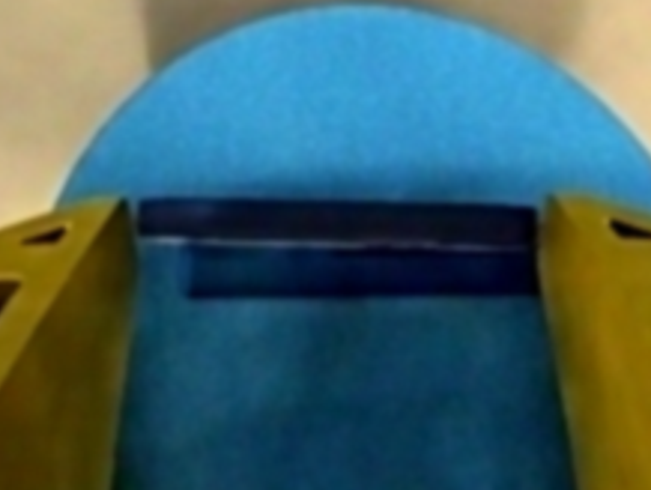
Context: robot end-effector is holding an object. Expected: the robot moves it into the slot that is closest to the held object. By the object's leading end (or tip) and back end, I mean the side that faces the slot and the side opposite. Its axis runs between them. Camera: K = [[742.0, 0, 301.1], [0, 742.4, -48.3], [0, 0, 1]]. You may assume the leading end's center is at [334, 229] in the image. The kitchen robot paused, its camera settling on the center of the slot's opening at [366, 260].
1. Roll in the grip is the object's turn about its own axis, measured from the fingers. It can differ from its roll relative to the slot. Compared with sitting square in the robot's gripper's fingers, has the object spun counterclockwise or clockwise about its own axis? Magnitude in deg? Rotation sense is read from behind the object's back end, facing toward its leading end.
Clockwise, 1.4°
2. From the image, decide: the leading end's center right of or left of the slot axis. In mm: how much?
Left, 4.7 mm
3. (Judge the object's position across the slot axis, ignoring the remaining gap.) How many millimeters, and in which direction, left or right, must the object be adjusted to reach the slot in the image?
4.7 mm, right
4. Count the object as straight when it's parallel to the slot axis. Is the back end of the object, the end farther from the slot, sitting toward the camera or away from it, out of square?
Toward the camera
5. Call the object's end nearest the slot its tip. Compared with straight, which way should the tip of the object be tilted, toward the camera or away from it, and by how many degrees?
Toward the camera, 21.2°
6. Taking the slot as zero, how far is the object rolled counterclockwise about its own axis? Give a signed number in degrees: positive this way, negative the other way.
-1.7
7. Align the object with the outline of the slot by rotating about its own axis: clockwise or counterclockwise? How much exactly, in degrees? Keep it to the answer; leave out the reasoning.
Counterclockwise, 1.7°
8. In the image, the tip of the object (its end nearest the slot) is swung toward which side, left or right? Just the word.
left
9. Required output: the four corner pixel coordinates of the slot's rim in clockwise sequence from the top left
[181, 228], [550, 224], [567, 295], [173, 298]
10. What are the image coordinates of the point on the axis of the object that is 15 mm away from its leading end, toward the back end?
[336, 223]
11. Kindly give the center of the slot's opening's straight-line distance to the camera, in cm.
11.8 cm
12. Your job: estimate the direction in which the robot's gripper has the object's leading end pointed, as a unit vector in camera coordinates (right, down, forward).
[0.03, 0.39, 0.92]
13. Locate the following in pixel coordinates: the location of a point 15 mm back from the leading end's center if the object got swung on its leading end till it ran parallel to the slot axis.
[334, 176]
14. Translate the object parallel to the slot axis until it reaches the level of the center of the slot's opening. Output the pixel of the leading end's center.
[334, 258]
